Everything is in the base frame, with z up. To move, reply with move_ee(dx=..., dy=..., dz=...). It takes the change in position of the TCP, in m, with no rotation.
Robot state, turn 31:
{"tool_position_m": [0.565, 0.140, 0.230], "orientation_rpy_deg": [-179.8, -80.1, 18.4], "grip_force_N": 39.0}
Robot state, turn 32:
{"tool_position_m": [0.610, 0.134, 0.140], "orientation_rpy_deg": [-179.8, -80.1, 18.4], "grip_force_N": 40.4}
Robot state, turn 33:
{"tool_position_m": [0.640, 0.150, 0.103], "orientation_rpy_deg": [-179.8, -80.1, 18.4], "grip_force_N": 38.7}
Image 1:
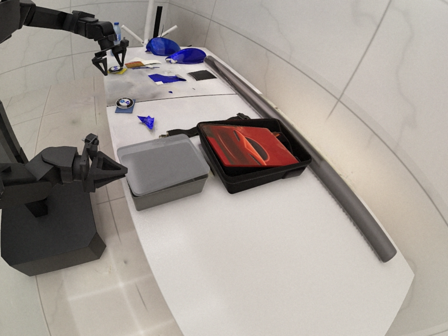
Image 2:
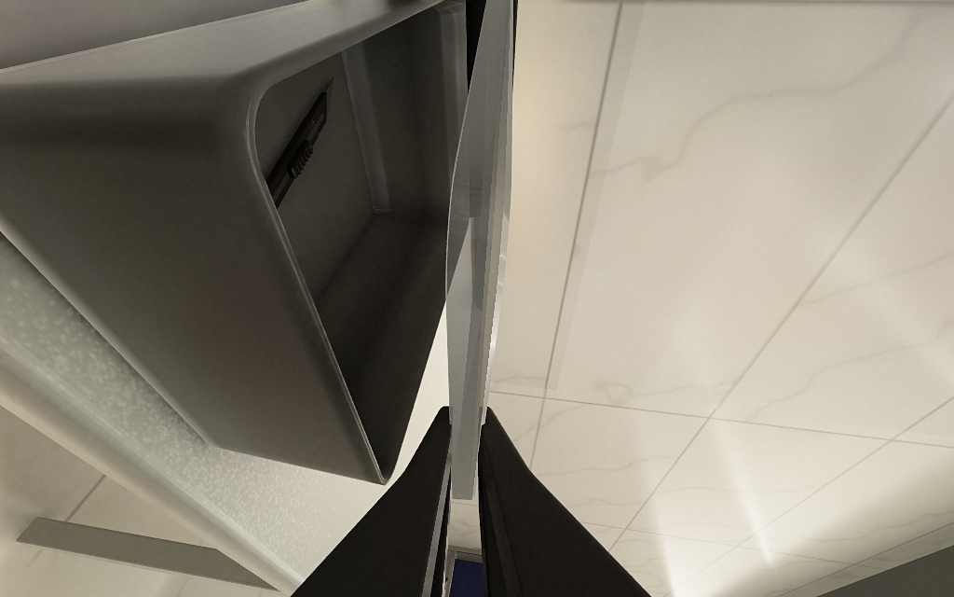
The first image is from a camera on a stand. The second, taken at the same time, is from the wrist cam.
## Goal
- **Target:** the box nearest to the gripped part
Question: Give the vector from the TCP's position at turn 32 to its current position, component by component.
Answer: [0.030, 0.016, -0.037]

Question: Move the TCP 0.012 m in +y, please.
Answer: move_ee(dx=0.000, dy=0.012, dz=0.000)
